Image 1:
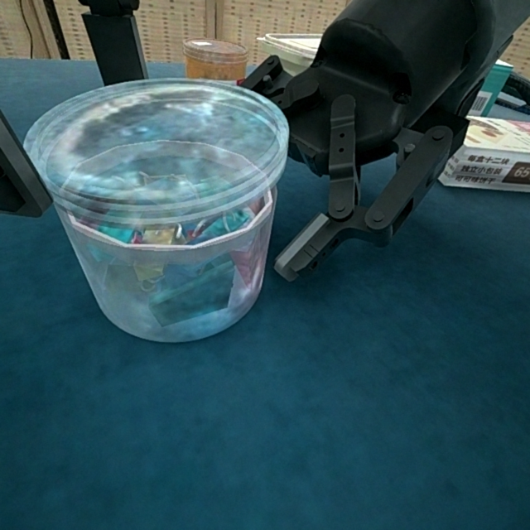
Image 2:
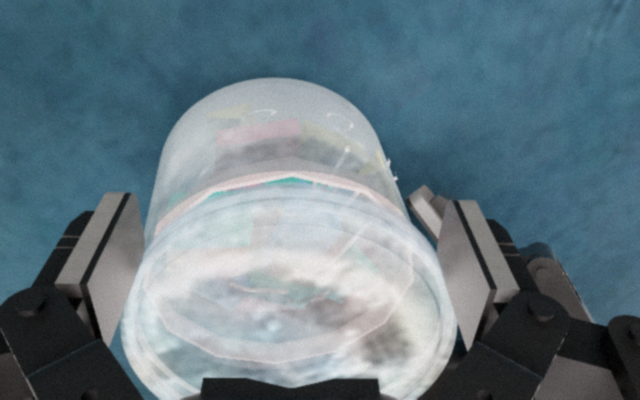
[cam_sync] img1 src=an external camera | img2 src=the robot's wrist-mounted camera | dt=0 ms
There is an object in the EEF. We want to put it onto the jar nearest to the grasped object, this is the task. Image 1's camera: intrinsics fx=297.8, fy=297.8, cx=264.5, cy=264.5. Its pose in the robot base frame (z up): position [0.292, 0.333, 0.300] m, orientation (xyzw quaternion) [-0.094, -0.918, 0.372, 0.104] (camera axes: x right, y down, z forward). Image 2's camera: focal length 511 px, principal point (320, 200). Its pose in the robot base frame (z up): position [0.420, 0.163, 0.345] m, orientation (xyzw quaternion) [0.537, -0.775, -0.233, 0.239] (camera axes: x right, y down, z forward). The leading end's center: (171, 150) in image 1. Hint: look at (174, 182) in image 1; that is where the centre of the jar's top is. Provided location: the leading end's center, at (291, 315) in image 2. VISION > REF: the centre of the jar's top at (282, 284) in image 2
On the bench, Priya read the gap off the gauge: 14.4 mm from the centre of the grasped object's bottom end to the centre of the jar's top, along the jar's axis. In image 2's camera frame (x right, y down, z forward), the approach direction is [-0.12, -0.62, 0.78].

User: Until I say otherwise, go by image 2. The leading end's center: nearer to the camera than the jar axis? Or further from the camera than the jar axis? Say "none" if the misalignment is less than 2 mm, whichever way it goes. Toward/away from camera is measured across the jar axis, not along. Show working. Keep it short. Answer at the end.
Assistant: Image 2: leading end at (291, 315), jar at (282, 284)
Image 1: leading end at (171, 150), jar at (174, 182)
Let g be the gap along the axis, d the offset away from image 2's camera, and s the offset to the right in image 2
s ≈ 1.8 mm
In image 2 it looks 10.3 mm out along the axis: 0.74 g + 0.67 d = 10.3
In image 1 it looks 0.0 mm across the axis (right is positive): 0.95 d + 0.3 s = 0.0
Solving: g = 14.4 mm, d = -0.6 mm
Answer: none

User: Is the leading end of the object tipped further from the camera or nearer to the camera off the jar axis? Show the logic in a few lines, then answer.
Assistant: Leading end at (291, 315)
10 mm back along its center line: (290, 339)
If it were straight, that would be at (293, 341)
The difference has a component of 1.6 px nearer to the camera
At about 1.99 px/mm, that's 1.6 / 1.99 = 0.8 mm
Its back end leans asin(0.8 / 10) = 5° that way, so its leading end points further from the camera
Answer: Further

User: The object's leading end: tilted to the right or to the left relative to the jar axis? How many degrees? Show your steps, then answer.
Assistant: Leading end at (291, 315)
10 mm back along its center line: (290, 339)
If it were straight, that would be at (293, 341)
The difference has a component of 2.9 px to the left
At about 3.26 px/mm, that's 2.9 / 3.26 = 0.9 mm
Its back end leans asin(0.9 / 10) = 5° that way, so its leading end points to the right
Answer: 5 degrees right

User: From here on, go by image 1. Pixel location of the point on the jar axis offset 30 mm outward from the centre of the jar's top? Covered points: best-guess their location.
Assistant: (167, 115)

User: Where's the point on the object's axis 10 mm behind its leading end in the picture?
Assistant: (166, 128)

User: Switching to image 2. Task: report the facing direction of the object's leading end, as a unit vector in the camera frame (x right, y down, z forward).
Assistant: [-0.03, -0.56, 0.83]

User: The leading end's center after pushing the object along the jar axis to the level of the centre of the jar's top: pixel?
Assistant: (288, 282)

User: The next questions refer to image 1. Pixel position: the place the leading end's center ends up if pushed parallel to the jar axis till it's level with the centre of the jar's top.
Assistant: (174, 180)
